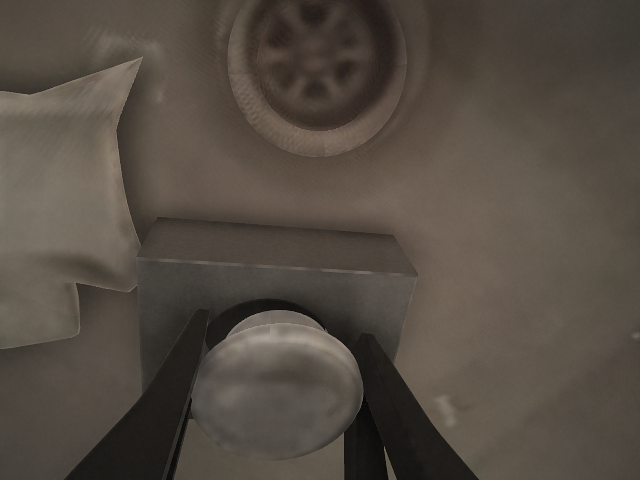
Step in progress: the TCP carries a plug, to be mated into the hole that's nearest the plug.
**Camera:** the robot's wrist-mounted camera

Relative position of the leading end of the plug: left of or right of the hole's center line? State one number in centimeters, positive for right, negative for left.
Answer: 0.31
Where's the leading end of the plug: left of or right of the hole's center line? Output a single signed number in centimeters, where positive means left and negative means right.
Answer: -0.31
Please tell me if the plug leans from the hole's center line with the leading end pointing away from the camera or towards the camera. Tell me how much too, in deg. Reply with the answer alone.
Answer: Towards, 1.0°
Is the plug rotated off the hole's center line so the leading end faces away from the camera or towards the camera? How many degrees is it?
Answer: Towards, 1.0°
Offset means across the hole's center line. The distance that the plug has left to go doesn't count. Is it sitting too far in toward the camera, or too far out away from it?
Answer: Too far in toward the camera
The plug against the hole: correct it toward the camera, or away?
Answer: away
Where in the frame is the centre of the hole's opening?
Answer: (265,353)
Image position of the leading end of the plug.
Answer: (277,354)
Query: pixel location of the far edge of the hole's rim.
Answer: (267,401)
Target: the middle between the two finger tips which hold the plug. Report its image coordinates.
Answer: (283,334)
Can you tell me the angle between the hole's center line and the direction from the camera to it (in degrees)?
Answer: 40.4°
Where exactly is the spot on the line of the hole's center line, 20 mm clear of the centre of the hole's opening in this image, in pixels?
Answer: (266,408)
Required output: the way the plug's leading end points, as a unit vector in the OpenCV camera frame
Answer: [-0.11, -0.45, 0.88]
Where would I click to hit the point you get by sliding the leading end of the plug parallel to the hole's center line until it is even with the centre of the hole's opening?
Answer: (276,345)
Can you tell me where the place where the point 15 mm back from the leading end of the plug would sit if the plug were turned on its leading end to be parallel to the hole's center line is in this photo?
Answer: (279,395)
